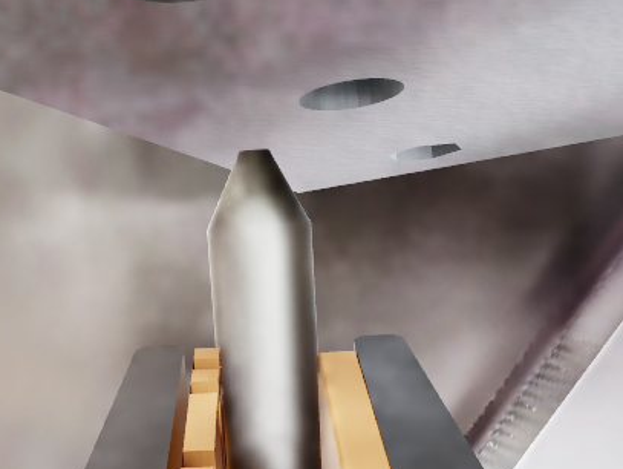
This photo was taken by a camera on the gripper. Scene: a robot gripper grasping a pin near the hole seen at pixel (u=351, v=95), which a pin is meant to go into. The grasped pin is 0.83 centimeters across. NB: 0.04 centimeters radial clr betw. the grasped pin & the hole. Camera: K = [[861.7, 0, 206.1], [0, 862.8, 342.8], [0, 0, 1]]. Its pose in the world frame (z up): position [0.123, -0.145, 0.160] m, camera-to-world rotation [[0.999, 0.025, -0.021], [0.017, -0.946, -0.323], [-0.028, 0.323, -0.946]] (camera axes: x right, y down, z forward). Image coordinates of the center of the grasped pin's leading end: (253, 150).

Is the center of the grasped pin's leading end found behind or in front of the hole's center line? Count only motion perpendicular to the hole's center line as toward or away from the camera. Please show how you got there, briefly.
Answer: Leading end at (253, 150), hole at (351, 95)
Gap along the axis ≈ 5.4 mm
Pushed straight in, it lands at (247, 83)
Its miss has a component of 26.1 px toward the viewer
Scale that way ≈ 3.38 px/mm
Offset = 26.1 / 3.38 = 7.7 mm
Final answer: in front

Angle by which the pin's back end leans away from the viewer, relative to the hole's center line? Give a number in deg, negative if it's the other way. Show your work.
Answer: If it were straight, the pin would be seen about 78° from end-on
It's seen about 87° from end-on
Its back end leans 87 - 78 = 9° away from the viewer, so its leading end points toward the viewer
Final answer: +9

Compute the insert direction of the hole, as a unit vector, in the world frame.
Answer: [-0.13, 0.94, -0.32]

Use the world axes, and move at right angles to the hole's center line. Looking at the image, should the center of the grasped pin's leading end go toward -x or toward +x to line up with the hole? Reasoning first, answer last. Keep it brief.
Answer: Move to the right ≈ 8.4 mm, along [0.99, 0.16, 0.07]
Move away from the viewer ≈ 7.7 mm, along [0.12, -0.31, -0.94]
x: 8.4 × 0.99 + 7.7 × 0.12 = 9.2 mm
Final answer: +x

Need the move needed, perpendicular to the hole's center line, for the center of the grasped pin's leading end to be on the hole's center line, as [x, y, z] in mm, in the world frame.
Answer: [9.2, -1.1, -6.7]

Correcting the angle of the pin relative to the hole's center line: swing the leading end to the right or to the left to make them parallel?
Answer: left

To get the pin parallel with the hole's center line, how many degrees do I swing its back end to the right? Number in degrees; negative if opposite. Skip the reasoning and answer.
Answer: +3

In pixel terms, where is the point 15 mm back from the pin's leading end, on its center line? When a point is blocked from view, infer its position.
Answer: (265, 336)

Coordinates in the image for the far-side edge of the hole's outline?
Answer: (349, 108)

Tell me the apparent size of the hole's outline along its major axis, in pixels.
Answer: 107

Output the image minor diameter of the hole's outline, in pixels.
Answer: 28

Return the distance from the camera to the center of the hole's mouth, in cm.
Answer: 7.9 cm

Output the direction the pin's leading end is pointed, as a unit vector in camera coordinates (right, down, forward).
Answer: [-0.07, -0.98, -0.16]

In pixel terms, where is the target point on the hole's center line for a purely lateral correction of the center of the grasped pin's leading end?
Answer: (357, 156)
